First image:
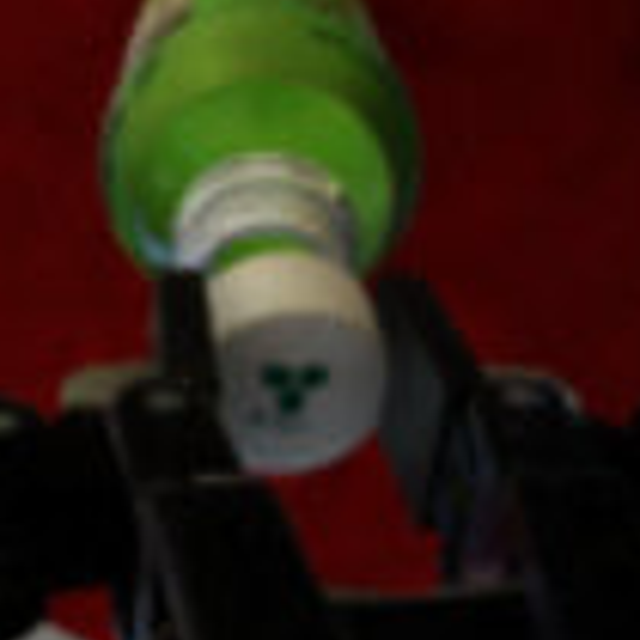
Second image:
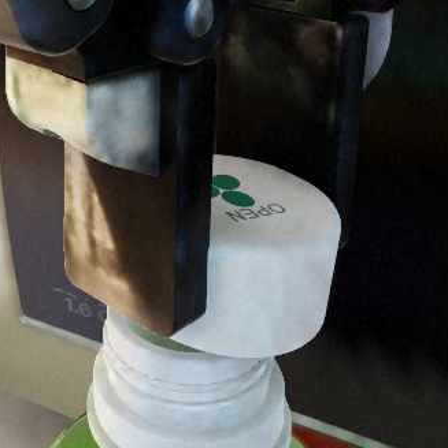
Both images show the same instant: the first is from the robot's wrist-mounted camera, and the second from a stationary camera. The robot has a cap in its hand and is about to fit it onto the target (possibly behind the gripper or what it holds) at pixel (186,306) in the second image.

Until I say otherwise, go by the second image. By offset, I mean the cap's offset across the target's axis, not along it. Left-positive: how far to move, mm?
4.7 mm
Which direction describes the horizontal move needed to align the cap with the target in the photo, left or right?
Left
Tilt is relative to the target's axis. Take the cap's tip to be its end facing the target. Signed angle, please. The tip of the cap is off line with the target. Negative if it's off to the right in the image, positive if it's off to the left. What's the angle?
6°
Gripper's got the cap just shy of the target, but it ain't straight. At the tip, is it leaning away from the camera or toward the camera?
Toward
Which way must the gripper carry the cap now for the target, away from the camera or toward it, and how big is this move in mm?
Away from the camera, 1.5 mm.
